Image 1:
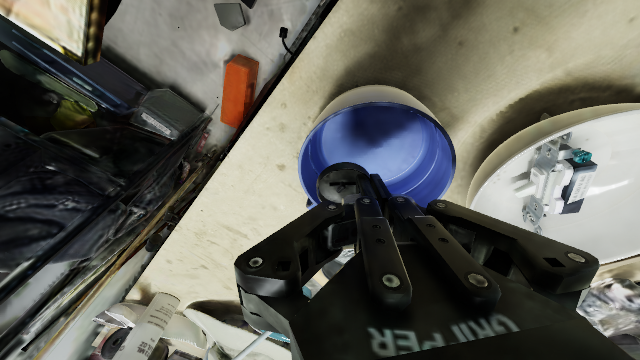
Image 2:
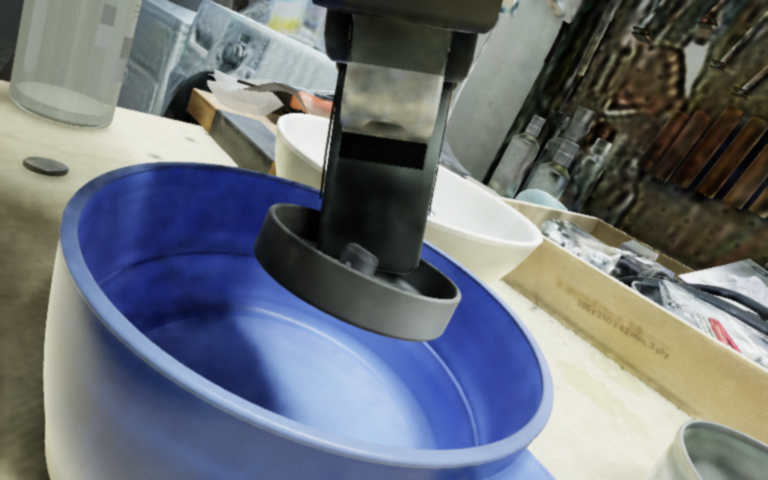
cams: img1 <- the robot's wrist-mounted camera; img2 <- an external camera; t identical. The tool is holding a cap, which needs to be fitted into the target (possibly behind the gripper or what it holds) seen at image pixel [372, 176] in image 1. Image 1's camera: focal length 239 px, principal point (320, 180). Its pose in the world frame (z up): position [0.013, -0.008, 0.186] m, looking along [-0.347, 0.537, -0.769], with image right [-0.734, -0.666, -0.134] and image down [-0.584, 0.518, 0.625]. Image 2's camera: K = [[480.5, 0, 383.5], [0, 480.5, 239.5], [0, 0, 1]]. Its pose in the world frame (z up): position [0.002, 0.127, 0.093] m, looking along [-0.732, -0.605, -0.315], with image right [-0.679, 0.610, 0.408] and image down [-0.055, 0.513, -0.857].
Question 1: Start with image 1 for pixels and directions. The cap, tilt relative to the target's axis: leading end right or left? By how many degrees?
8° left
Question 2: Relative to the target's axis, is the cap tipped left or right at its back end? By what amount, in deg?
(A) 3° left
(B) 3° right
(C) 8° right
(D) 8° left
C
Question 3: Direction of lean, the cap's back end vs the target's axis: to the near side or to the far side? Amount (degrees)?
1° to the far side
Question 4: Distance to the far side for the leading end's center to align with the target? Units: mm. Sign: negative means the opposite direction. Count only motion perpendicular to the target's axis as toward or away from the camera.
-2
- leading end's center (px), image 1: (343, 183)
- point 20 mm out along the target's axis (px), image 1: (373, 195)
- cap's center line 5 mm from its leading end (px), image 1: (344, 188)
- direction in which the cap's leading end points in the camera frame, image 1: [-0.01, -0.64, 0.77]
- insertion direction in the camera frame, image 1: [0.13, -0.63, 0.77]
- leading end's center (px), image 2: (350, 286)
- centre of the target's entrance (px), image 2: (338, 265)
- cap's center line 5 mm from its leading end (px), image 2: (361, 262)
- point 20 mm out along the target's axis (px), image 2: (373, 188)
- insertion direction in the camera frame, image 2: [-0.41, 0.86, 0.31]
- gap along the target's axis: 6 mm
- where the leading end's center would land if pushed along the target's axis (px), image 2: (338, 310)
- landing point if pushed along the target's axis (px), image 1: (344, 178)
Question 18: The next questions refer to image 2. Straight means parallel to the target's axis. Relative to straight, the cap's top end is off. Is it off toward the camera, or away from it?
away
